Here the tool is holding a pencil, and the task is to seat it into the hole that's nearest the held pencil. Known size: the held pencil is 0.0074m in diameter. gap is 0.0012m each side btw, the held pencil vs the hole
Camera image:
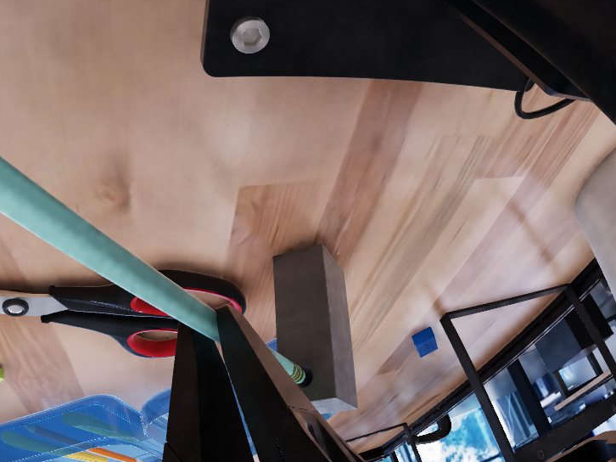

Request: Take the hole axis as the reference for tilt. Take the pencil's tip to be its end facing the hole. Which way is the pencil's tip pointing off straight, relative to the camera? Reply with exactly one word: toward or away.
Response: away
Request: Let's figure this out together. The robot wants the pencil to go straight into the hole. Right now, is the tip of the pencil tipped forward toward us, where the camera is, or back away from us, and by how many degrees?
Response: Back away from us, 5.6 degrees.
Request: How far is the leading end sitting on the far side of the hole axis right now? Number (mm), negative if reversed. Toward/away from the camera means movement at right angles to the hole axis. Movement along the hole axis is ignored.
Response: 0.5
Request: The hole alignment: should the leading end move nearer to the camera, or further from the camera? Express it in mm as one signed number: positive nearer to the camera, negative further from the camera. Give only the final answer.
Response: 0.5
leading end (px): (298, 376)
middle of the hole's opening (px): (301, 376)
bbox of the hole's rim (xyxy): [291, 365, 312, 388]
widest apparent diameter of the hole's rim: 23 px
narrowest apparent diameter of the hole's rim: 21 px
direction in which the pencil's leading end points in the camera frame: [0.41, 0.41, 0.81]
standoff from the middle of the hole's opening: 1.8 mm
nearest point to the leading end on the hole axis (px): (300, 376)
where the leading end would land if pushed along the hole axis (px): (300, 377)
